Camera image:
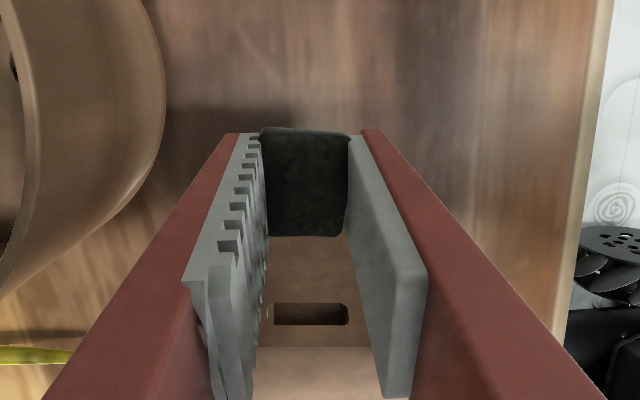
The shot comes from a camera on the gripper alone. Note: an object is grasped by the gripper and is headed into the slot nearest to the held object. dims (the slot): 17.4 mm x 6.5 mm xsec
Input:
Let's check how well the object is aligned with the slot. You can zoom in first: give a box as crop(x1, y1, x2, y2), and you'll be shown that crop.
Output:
crop(150, 60, 430, 340)
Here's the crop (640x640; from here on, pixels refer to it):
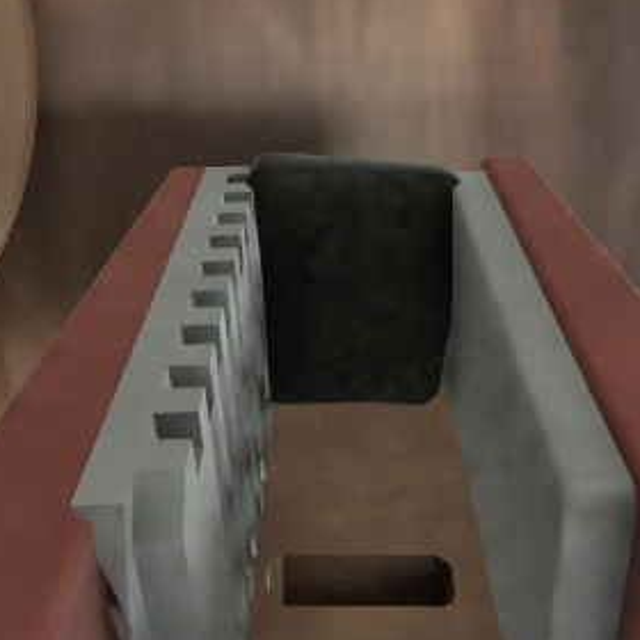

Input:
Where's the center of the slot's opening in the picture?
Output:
[360, 579]

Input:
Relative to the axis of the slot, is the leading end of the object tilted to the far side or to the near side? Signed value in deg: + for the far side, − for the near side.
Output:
-1

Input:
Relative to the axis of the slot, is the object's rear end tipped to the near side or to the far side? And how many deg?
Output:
Far side, 1°

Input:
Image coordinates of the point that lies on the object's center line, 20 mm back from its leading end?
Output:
[360, 180]

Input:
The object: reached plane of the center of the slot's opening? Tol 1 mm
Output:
No

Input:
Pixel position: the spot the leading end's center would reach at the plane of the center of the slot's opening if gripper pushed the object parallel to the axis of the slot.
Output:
[343, 546]

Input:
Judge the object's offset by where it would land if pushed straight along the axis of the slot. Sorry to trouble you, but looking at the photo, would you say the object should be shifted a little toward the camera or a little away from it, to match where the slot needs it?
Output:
toward

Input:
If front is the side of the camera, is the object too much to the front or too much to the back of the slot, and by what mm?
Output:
Too much to the back, 4 mm.

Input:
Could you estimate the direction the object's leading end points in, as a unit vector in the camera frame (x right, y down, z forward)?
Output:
[-0.07, 0.89, 0.46]

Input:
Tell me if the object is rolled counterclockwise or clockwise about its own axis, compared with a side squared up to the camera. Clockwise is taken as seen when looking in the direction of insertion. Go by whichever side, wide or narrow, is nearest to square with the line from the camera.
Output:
Counterclockwise

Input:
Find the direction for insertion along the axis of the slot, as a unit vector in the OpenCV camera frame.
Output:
[-0.05, 0.88, 0.48]

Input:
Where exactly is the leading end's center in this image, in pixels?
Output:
[348, 399]

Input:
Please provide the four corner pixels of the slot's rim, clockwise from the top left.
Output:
[269, 554], [449, 555], [457, 606], [264, 606]

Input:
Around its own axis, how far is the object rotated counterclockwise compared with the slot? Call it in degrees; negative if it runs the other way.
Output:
0

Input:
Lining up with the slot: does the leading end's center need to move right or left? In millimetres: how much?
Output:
Right, 2 mm
